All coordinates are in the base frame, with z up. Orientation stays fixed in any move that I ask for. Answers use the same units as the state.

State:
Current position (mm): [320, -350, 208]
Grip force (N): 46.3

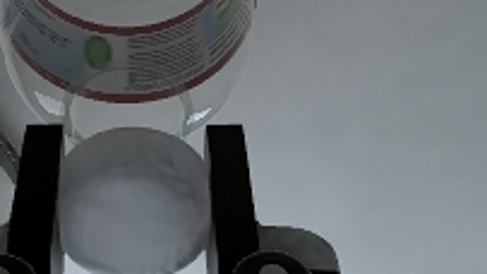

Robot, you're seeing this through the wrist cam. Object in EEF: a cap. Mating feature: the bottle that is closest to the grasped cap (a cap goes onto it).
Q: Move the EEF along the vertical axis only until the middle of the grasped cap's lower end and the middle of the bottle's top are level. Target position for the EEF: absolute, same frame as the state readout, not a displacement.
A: [320, -350, 188]
